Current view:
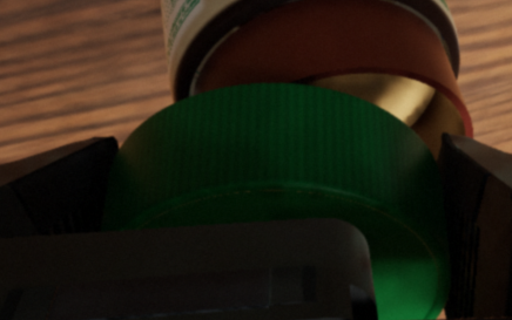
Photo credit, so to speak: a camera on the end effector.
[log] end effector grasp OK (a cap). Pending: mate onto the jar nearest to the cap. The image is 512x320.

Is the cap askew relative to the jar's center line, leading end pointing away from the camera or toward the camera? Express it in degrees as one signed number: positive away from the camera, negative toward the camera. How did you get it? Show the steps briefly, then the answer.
If it were straight, the cap would be seen about 54° from end-on
It's seen about 51° from end-on
Its tail end leans 54 - 51 = 3° toward the camera, so its leading end points away from the camera
So: +3
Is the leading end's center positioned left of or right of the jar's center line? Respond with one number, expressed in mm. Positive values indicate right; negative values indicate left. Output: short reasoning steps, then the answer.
Leading end at (277, 201), jar at (341, 165)
Gap along the axis ≈ 8.1 mm
Pushed straight on, it lands at (271, 171)
Its miss has a component of 69.2 px left
Scale that way ≈ 4.7 px/mm
Offset = 69.2 / 4.7 = 14.7 mm
So: -14.7
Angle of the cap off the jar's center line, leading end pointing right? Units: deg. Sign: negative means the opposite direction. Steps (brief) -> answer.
Leading end at (277, 201)
10 mm back along its center line: (277, 240)
If it were straight, that would be at (285, 241)
The difference has a component of 8.1 px left
At about 5.04 px/mm, that's 8.1 / 5.04 = 1.6 mm
Its tail end leans asin(1.6 / 10) = 9° that way, so its leading end points right
So: +9
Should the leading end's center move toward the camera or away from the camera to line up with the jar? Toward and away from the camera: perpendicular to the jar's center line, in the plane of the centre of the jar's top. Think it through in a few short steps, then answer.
Leading end at (277, 201), jar at (341, 165)
Gap along the axis ≈ 8.1 mm
Pushed straight on, it lands at (271, 171)
Its miss has a component of 9.2 px toward the camera
Scale that way ≈ 2.88 px/mm
Offset = 9.2 / 2.88 = 3.2 mm
So: away
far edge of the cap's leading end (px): (301, 291)
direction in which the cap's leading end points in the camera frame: [-0.06, -0.77, 0.64]
